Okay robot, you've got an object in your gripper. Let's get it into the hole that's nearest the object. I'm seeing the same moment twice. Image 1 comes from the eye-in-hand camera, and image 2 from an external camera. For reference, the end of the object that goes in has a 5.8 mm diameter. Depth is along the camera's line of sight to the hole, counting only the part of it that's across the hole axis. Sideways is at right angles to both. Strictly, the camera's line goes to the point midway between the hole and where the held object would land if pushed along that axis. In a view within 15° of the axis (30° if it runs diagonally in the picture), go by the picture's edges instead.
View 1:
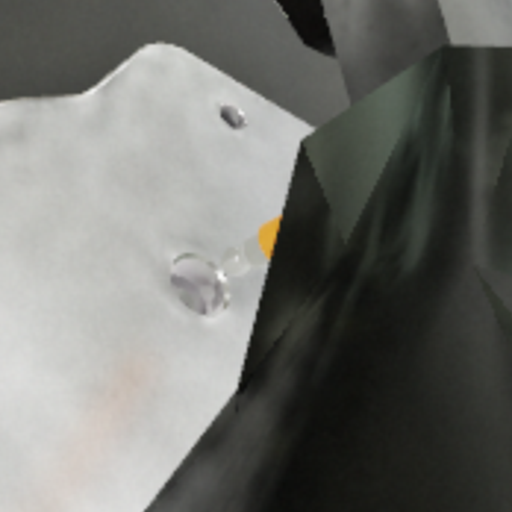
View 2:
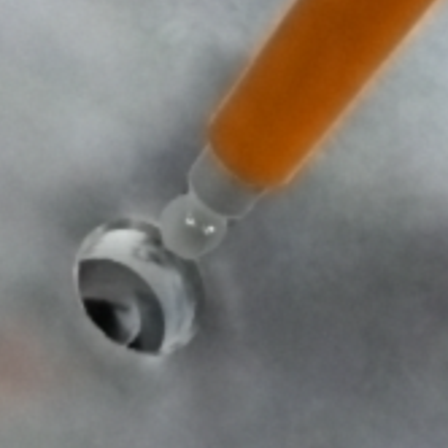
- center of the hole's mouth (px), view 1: [200, 284]
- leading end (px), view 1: [228, 265]
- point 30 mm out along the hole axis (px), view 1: [300, 195]
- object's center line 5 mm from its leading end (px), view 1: [247, 255]
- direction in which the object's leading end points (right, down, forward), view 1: [-0.75, 0.43, 0.50]
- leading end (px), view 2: [180, 240]
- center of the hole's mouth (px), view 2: [140, 286]
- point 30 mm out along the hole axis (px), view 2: [335, 107]
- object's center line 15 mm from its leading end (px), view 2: [274, 117]
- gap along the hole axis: 7.8 mm
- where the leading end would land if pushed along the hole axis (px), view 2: [139, 279]
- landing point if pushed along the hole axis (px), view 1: [203, 287]

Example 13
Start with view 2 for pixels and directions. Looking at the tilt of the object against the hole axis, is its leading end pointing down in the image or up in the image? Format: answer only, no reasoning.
down

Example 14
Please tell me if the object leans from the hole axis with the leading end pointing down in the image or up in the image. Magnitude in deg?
8° down
